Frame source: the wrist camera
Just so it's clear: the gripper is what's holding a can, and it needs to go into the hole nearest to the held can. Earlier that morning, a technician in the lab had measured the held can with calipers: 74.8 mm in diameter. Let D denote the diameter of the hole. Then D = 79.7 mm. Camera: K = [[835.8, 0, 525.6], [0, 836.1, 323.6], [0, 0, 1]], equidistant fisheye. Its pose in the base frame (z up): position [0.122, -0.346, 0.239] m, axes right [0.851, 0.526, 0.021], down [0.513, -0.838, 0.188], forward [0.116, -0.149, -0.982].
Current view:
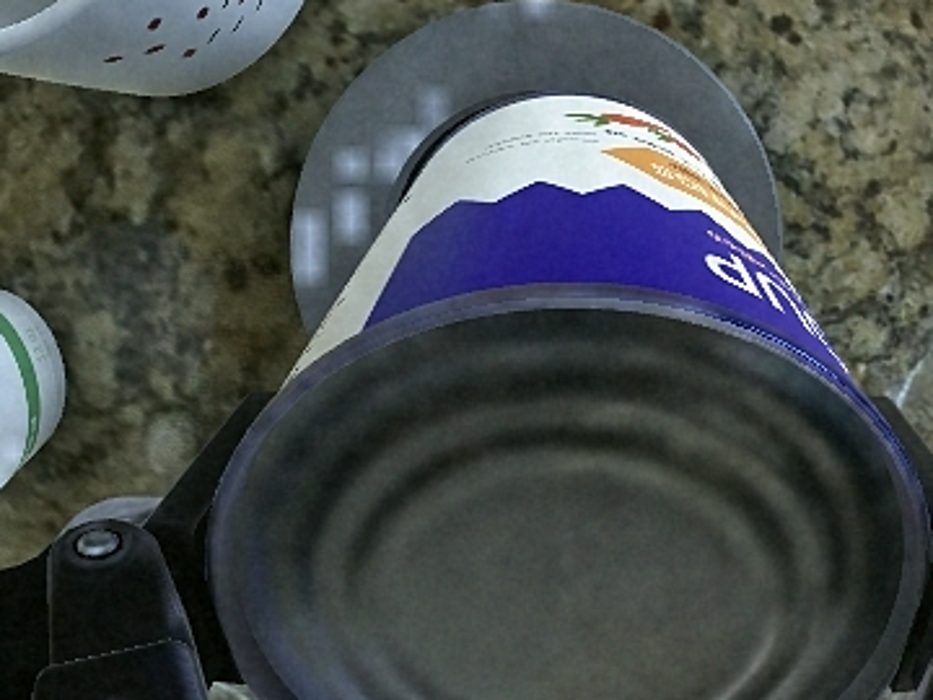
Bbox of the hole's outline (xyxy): [380, 91, 696, 405]

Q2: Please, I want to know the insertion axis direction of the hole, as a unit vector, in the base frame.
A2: [0.00, 0.00, -1.00]
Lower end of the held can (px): (567, 262)
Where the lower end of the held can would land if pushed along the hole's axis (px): (559, 249)
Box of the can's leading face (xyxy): [396, 90, 736, 412]

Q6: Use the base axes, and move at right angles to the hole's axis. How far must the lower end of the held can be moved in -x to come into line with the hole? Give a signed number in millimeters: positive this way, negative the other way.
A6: 4

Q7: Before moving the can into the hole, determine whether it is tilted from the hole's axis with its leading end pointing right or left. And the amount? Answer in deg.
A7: Right, 4°

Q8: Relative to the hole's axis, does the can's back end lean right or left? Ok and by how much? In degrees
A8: Left, 4°
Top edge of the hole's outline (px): (539, 90)

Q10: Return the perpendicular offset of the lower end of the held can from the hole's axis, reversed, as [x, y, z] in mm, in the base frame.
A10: [-4.1, -3.0, 0.0]

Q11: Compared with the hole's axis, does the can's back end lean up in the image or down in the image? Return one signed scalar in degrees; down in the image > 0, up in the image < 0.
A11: 13

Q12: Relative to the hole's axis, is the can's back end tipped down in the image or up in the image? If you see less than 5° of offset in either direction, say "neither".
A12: Down
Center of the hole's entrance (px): (539, 251)
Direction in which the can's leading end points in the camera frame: [0.04, -0.41, 0.91]
